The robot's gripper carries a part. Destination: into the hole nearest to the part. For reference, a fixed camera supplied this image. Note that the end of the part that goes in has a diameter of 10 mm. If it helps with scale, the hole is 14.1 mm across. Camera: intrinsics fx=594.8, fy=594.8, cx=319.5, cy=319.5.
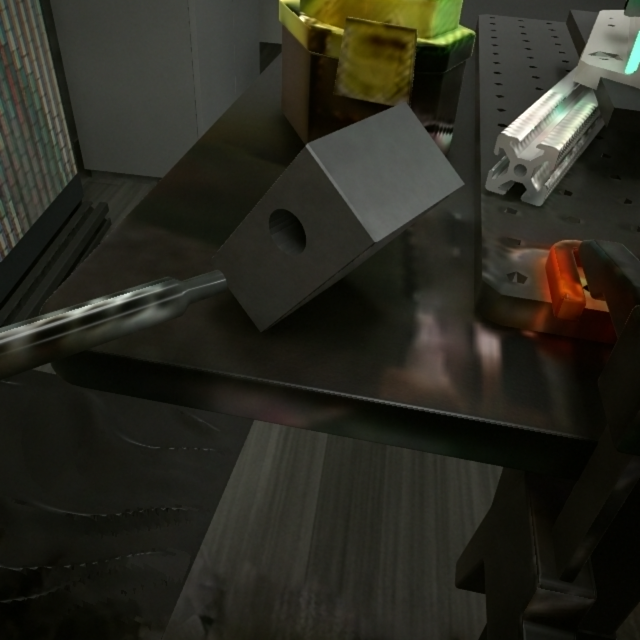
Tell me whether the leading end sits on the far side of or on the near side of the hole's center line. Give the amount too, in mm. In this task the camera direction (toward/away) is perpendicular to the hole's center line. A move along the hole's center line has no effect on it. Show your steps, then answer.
Leading end at [220, 281], hole at [287, 232]
Gap along the axis ≈ 28.4 mm
Pushed straight in, it lands at [294, 239]
Its miss has a component of 3.3 px to the near side
Scale that way ≈ 2.31 px/mm
Offset = 3.3 / 2.31 = 1.4 mm
Answer: Near side, 1.4 mm
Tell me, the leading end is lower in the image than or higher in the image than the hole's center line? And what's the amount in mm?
Lower, 2.6 mm
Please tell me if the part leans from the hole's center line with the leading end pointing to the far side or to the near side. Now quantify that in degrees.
Near side, 6°
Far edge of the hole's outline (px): [273, 240]
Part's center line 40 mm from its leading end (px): [60, 333]
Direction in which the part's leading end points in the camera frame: [0.76, -0.32, 0.57]
